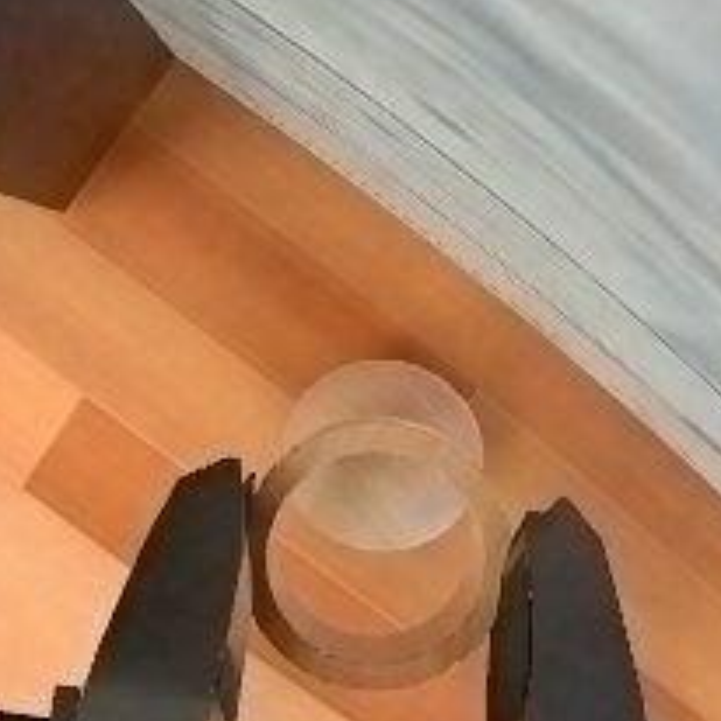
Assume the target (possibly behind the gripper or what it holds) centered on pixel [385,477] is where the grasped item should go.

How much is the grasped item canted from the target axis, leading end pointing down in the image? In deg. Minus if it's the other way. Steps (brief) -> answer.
Leading end at [374, 540]
10 mm back along its center line: [375, 553]
If it were straight, that would be at [376, 561]
The difference has a component of 7.3 px up in the image
At about 6.19 px/mm, that's 7.3 / 6.19 = 1.2 mm
Its tail end leans asin(1.2 / 10) = 7° that way, so its leading end points down in the image
Answer: 7

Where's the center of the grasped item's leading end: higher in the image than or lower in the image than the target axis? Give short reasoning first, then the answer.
Leading end at [374, 540], target at [385, 477]
Gap along the axis ≈ 27.2 mm
Pushed straight on, it lands at [367, 497]
Its miss has a component of 19.9 px down in the image
Scale that way ≈ 5.07 px/mm
Offset = 19.9 / 5.07 = 3.9 mm
Answer: Lower

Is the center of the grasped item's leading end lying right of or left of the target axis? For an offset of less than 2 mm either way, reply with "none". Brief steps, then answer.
Leading end at [374, 540], target at [385, 477]
Gap along the axis ≈ 27.2 mm
Pushed straight on, it lands at [367, 497]
Its miss has a component of 17.7 px left
Scale that way ≈ 5.24 px/mm
Offset = 17.7 / 5.24 = 3.4 mm
Answer: Left

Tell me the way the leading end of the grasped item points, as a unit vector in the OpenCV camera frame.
[-0.02, -0.18, 0.98]
